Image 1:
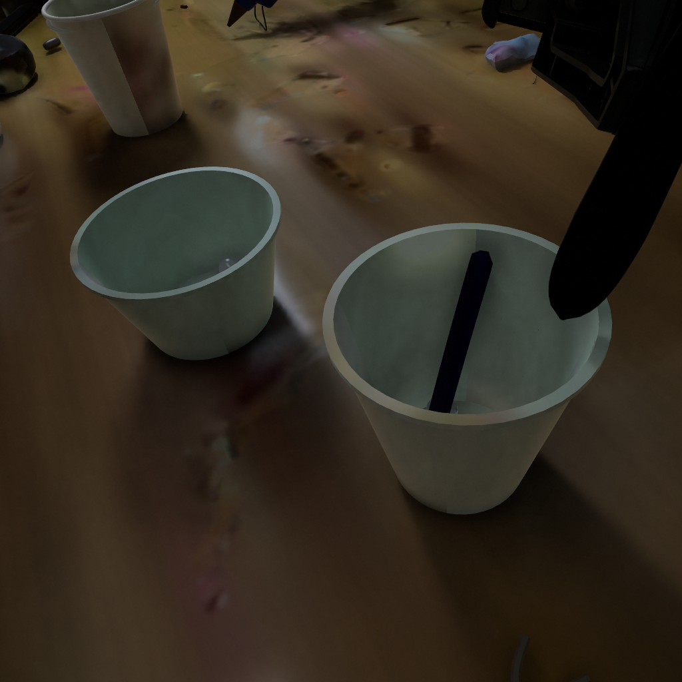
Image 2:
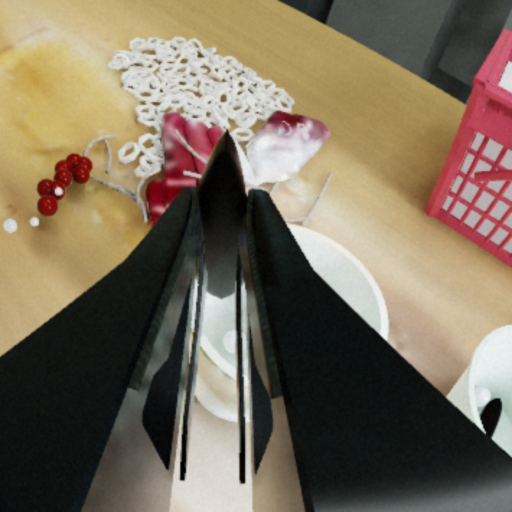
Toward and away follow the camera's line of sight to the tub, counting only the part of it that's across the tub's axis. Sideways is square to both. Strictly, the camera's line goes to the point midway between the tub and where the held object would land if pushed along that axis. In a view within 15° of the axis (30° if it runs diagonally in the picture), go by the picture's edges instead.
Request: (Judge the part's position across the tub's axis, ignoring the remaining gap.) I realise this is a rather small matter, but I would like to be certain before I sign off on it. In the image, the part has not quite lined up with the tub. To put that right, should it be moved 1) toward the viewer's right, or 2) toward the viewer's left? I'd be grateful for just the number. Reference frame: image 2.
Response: 1
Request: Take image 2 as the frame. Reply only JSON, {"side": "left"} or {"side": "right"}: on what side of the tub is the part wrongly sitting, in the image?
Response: {"side": "left"}
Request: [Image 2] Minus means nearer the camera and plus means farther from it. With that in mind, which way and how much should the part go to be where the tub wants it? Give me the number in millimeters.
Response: +11.8 mm
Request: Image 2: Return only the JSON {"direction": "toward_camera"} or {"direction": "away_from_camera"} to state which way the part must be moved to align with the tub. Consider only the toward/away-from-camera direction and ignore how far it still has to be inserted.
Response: {"direction": "away_from_camera"}
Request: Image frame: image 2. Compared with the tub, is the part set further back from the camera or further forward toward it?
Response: Further forward
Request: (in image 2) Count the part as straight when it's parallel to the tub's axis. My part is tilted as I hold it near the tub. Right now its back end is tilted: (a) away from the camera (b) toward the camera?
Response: b
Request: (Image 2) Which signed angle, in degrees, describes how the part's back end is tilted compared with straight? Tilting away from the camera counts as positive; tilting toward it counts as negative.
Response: -16°
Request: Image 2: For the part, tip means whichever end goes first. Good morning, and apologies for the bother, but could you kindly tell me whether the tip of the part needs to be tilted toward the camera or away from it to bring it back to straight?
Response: Toward
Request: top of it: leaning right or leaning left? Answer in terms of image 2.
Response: left
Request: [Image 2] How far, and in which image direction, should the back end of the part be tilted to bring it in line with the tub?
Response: 6° to the right
